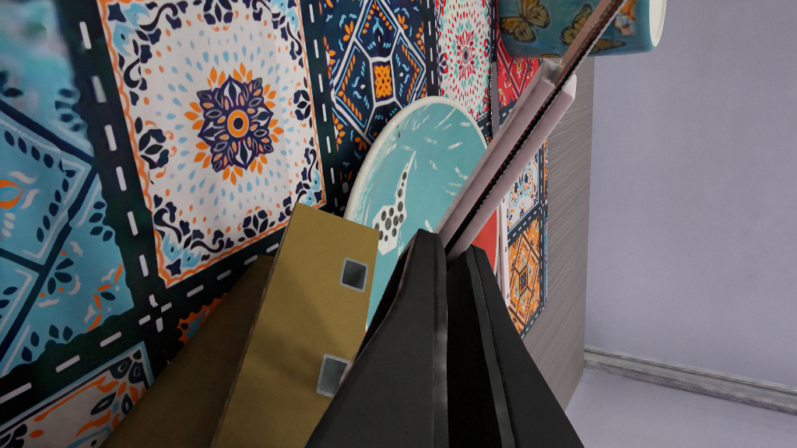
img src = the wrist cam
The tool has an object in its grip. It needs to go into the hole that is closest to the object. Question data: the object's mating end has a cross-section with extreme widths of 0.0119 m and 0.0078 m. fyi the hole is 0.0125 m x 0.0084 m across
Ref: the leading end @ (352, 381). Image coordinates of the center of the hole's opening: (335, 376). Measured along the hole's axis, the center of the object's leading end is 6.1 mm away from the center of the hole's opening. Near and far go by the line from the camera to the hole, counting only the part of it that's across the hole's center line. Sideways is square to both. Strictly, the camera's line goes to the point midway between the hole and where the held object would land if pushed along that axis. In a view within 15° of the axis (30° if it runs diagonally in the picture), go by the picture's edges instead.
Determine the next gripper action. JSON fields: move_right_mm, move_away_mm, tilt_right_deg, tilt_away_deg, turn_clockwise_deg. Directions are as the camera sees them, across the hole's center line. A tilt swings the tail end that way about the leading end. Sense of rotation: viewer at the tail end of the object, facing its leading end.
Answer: {"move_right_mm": -5.5, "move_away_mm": 2.4, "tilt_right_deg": -1, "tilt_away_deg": 0, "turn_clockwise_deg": -12}
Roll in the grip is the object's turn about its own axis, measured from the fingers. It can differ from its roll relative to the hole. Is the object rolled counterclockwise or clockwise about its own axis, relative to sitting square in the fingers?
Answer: clockwise
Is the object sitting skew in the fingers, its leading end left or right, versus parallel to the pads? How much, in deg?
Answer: right, 1 deg
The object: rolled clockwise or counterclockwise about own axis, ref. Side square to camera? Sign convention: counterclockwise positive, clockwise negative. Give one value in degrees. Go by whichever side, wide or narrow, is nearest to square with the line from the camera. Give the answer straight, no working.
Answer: 9
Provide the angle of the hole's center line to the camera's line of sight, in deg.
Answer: 36 deg
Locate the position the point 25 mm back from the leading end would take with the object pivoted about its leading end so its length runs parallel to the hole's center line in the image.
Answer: (381, 335)
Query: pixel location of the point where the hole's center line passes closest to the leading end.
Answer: (341, 366)
